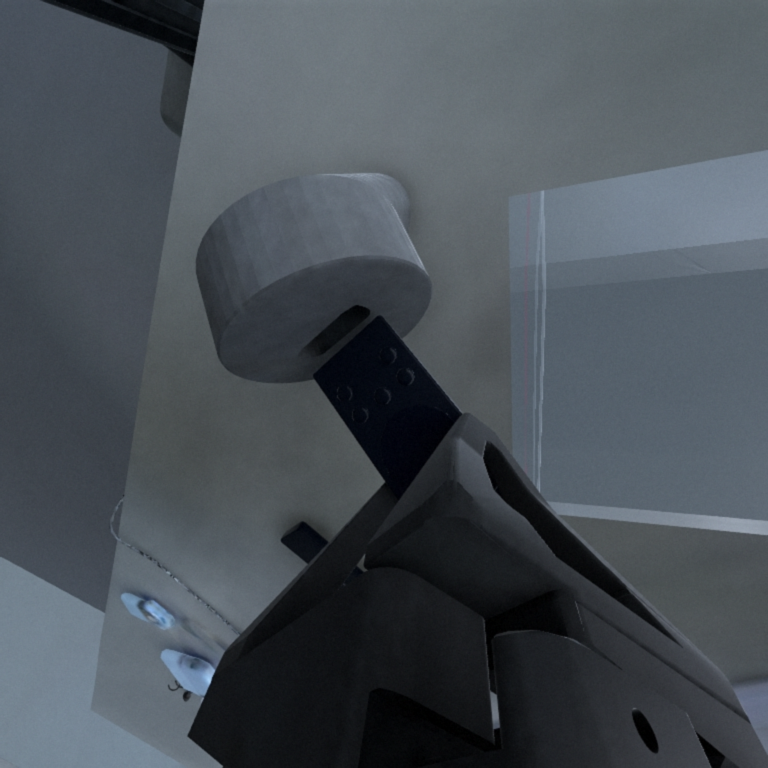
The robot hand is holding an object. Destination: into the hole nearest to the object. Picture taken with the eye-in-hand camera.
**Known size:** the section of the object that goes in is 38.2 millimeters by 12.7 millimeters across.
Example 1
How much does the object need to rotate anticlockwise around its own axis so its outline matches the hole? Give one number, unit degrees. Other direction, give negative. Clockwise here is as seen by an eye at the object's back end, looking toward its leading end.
19

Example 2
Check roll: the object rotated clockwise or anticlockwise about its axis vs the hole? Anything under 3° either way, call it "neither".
Clockwise

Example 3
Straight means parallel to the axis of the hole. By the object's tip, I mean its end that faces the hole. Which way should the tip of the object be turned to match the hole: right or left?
Right

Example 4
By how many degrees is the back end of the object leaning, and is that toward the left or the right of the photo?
14°, toward the right.

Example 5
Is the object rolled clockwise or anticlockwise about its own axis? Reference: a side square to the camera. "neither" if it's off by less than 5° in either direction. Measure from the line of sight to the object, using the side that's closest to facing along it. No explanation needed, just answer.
Anticlockwise

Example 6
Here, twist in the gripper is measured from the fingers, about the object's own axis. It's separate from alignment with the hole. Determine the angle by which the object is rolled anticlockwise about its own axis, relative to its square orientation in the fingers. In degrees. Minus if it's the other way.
-18

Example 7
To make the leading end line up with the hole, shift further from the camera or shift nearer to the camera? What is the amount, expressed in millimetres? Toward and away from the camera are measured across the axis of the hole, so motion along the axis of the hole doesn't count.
0.1 mm further
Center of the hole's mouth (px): [333, 334]
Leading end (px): [348, 346]
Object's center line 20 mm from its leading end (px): [376, 383]
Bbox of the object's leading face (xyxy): [311, 313, 382, 376]
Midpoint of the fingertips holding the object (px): [439, 456]
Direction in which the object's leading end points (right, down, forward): [-0.58, -0.76, 0.28]
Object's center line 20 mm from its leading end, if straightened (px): [365, 389]
